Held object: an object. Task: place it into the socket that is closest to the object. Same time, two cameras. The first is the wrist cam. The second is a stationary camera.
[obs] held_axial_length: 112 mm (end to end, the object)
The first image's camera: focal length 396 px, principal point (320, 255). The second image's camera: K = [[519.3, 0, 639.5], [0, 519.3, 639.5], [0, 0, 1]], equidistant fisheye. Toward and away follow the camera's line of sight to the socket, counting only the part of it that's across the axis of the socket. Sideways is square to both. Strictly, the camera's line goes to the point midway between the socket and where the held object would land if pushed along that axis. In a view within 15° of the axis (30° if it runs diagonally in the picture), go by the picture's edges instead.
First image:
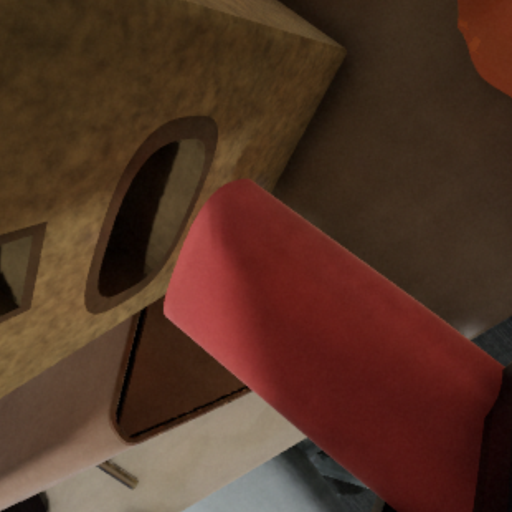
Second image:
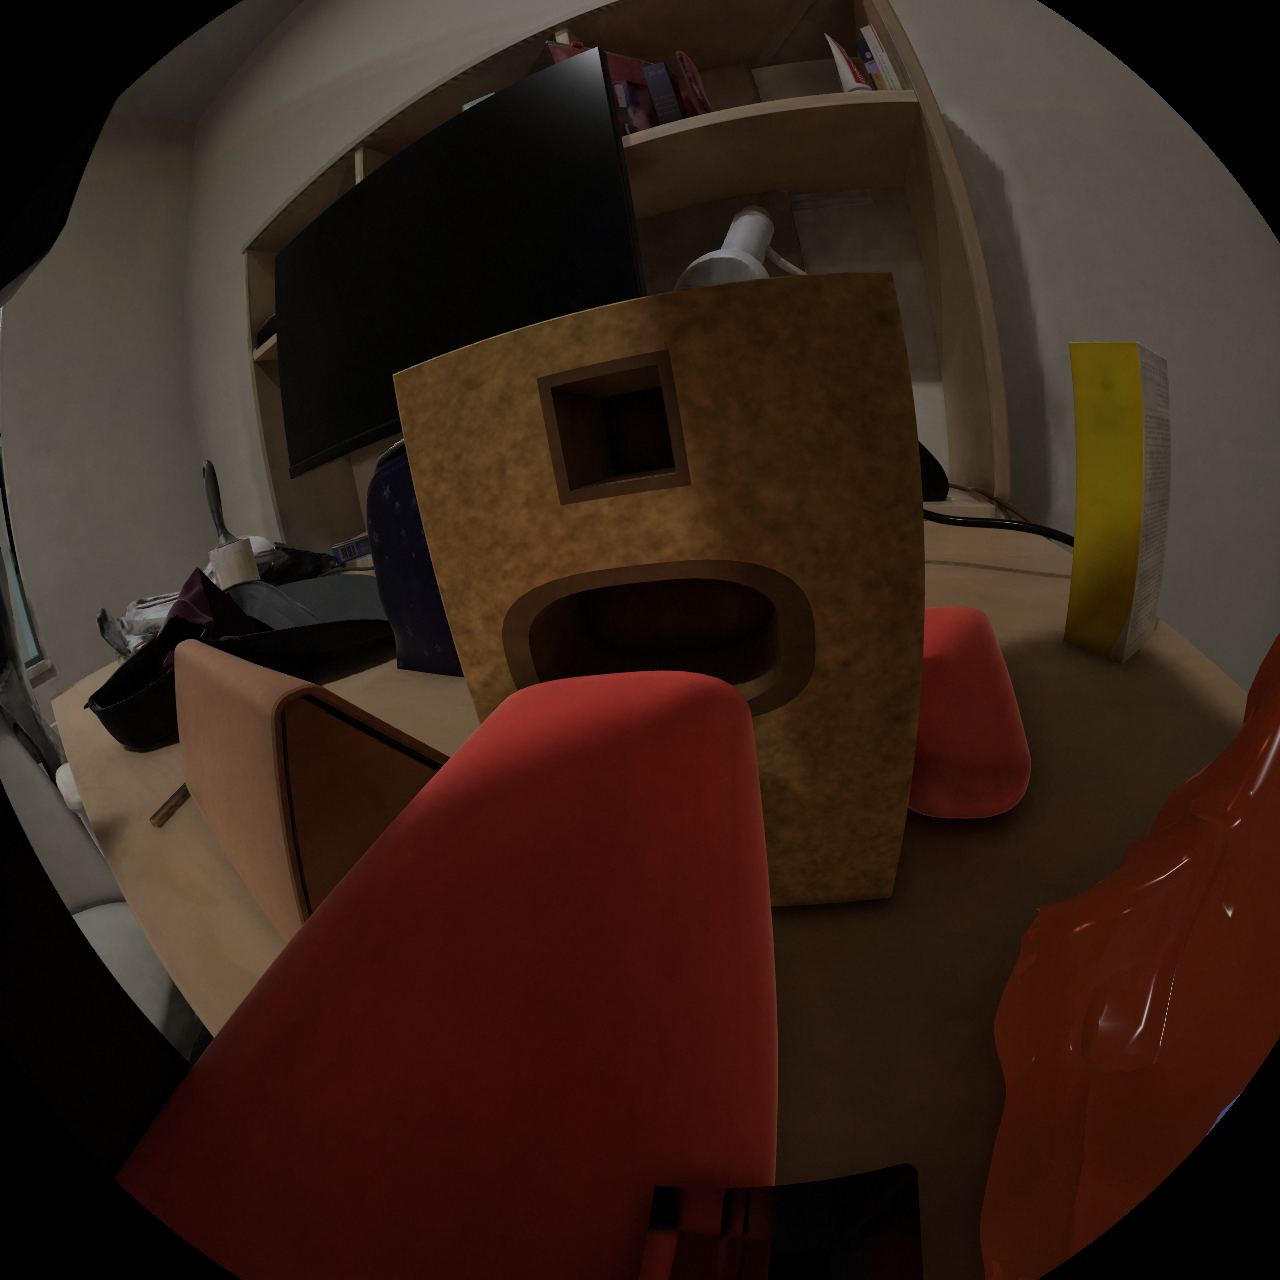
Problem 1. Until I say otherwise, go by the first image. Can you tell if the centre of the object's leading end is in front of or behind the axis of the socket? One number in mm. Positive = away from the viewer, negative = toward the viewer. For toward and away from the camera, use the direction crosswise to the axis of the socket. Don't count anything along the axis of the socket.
11
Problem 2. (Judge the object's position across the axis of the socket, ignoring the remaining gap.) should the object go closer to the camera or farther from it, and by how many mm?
closer to the camera, 11 mm
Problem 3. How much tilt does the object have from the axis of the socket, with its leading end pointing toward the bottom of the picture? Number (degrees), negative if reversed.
0.0
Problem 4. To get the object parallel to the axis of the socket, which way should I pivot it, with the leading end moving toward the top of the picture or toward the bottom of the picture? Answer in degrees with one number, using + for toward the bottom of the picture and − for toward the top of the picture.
0.0
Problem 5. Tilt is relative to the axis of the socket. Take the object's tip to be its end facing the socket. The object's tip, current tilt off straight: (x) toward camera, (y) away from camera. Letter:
y
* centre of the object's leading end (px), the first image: (208, 252)
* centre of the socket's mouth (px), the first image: (152, 223)
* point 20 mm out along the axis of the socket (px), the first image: (224, 281)
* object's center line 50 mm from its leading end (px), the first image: (379, 387)
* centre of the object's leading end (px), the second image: (618, 741)
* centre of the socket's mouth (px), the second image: (651, 651)
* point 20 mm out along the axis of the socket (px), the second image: (622, 714)
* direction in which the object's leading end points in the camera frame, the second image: [0.14, -0.30, 0.94]
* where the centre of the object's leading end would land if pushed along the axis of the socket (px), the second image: (631, 709)
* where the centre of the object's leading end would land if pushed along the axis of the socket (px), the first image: (177, 227)
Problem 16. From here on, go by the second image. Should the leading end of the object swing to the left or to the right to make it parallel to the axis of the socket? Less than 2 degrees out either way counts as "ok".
ok
